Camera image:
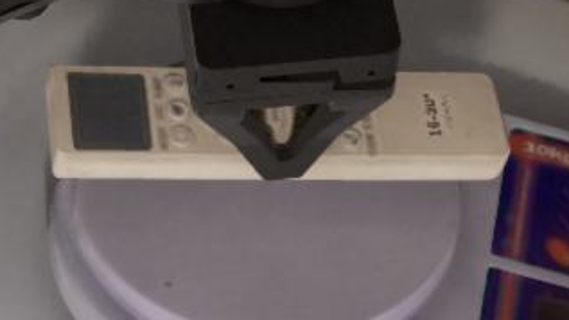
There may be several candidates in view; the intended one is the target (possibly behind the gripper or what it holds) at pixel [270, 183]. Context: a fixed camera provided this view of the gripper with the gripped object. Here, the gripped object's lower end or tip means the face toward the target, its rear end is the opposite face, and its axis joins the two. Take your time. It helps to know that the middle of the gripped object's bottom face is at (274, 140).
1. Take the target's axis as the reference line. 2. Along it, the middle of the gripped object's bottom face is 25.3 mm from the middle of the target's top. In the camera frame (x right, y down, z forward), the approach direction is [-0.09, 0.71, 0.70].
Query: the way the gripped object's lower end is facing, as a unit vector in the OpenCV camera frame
[-0.22, 0.63, 0.75]
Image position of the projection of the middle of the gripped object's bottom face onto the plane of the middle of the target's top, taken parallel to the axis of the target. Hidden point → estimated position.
(270, 187)
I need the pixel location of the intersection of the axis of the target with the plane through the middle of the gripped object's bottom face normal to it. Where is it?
(274, 137)
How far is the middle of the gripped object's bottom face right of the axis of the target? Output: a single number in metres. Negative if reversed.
+0.0002
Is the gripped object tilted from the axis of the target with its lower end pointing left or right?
Left
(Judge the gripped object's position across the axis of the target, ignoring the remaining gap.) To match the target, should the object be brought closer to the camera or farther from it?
Farther
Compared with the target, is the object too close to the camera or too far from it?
Too close
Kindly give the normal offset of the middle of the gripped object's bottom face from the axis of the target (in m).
0.0017 m
